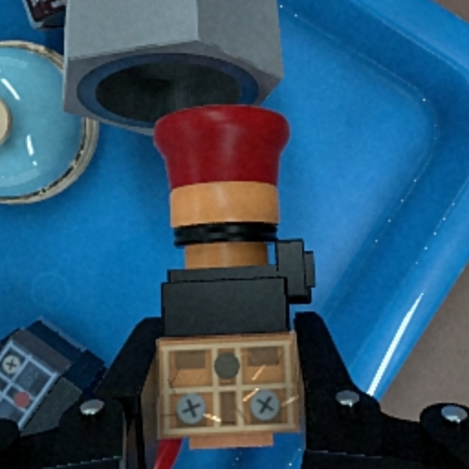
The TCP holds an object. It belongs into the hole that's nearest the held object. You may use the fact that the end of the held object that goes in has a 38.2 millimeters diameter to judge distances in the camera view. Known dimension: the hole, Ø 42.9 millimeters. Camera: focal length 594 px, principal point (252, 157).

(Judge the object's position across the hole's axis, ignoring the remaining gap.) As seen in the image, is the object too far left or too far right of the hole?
Too far right

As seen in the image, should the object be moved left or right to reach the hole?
Left

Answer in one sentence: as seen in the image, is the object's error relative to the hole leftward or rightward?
Its error is rightward.

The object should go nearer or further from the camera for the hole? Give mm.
Further, 6.9 mm.

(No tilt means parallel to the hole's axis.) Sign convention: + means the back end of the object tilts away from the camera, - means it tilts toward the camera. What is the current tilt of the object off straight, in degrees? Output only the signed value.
+6

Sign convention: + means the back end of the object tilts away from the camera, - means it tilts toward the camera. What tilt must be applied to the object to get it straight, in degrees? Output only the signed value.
-6
